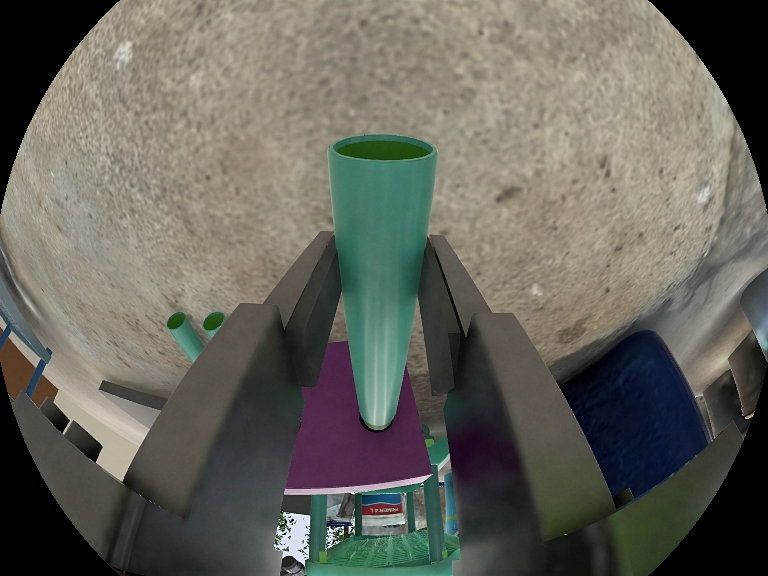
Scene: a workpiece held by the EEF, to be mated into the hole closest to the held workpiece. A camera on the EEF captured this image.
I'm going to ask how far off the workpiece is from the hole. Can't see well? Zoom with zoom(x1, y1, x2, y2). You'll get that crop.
zoom(330, 360, 440, 470)
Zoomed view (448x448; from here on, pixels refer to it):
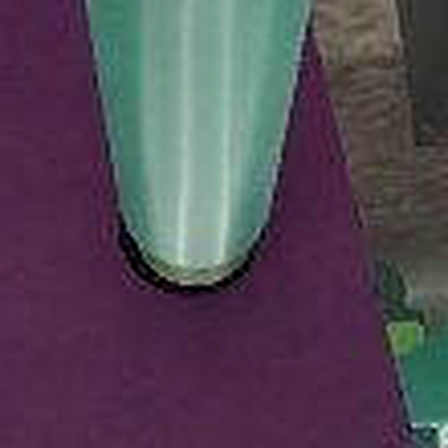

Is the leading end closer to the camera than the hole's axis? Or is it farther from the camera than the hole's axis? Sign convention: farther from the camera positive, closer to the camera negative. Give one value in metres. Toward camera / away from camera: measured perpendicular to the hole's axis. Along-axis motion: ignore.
-0.0017

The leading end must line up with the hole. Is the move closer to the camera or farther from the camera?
farther

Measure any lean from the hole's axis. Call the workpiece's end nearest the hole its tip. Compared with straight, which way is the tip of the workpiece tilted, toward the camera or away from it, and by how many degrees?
Away from the camera, 4°
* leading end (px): [194, 232]
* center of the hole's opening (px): [190, 228]
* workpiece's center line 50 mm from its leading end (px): [196, 122]
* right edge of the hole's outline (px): [264, 228]
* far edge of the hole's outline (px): [191, 163]
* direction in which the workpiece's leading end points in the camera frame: [-0.02, 0.70, 0.71]
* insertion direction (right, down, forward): [-0.03, 0.74, 0.67]
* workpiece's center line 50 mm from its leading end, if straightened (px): [197, 101]
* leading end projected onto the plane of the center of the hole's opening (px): [194, 236]
